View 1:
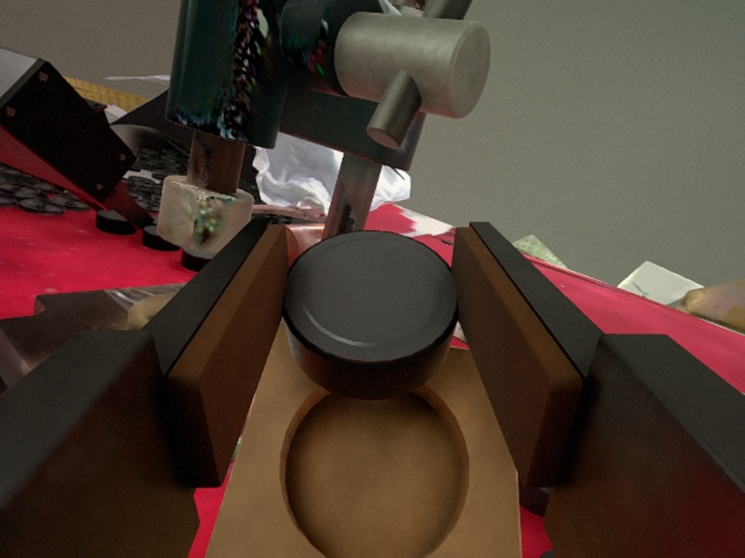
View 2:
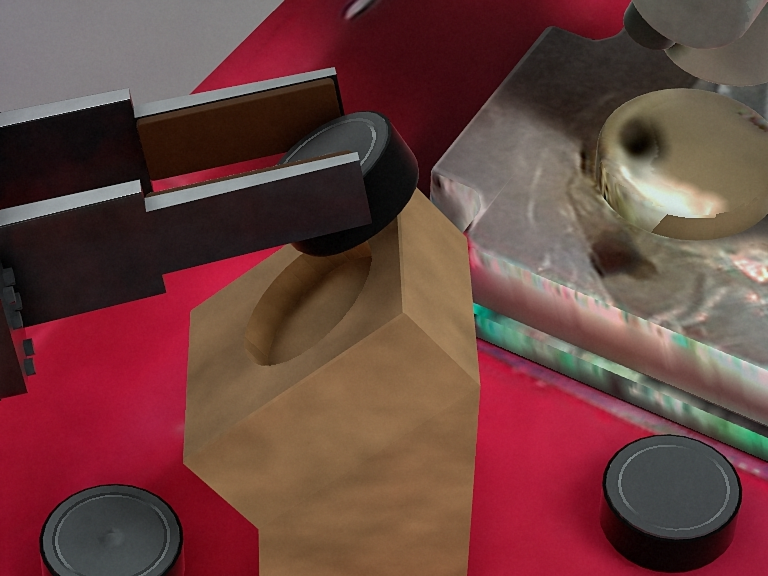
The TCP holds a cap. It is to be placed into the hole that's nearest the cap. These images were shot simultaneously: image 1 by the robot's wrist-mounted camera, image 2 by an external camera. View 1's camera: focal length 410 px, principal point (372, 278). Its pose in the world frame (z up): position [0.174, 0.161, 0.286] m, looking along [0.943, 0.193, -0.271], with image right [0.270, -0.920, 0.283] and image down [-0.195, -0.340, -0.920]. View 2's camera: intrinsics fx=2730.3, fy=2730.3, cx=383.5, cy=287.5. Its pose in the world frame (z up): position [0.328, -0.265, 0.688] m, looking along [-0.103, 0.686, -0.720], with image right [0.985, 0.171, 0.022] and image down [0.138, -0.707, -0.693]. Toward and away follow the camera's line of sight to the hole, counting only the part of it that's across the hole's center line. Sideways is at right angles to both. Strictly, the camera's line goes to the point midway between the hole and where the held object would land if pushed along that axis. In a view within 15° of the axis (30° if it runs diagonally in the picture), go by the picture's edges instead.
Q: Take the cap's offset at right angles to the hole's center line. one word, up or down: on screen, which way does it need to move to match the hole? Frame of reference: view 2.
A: down
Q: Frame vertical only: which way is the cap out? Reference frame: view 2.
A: Toward the top
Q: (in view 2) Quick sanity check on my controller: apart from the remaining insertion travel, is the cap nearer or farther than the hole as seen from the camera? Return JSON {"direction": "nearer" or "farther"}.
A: {"direction": "nearer"}
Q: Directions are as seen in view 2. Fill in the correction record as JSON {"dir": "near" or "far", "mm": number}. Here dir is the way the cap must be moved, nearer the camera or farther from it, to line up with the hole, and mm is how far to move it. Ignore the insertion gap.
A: {"dir": "far", "mm": 5}
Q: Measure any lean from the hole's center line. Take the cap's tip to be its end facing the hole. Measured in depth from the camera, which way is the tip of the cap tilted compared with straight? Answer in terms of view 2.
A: Away from the camera
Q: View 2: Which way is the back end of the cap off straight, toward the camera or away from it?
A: Toward the camera, by 2°.
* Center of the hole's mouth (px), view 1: (375, 457)
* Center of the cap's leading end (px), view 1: (369, 329)
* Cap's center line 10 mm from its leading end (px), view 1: (370, 300)
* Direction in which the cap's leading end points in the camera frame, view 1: [-0.02, 0.68, 0.74]
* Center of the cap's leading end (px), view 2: (357, 205)
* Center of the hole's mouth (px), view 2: (307, 299)
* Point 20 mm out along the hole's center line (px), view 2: (250, 245)
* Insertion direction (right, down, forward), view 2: [0.63, 0.61, 0.47]
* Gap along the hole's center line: 10 mm
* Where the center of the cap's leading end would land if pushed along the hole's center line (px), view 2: (385, 233)
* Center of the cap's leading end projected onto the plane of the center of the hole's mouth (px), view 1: (368, 349)
